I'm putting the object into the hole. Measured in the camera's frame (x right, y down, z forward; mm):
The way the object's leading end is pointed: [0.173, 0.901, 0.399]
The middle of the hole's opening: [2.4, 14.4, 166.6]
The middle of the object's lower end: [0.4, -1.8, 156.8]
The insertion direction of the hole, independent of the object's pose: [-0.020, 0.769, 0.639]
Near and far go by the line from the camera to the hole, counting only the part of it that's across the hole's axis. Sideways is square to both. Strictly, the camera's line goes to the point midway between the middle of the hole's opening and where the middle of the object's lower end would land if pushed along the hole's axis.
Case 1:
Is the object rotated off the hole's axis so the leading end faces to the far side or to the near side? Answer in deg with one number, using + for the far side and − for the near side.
-15.6
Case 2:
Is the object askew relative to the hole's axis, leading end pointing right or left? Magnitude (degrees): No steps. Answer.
right, 11.5 degrees
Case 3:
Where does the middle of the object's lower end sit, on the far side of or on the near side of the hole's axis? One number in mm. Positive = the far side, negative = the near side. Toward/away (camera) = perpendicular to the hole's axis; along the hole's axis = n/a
2.7
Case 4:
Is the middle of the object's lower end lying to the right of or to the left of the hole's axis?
left
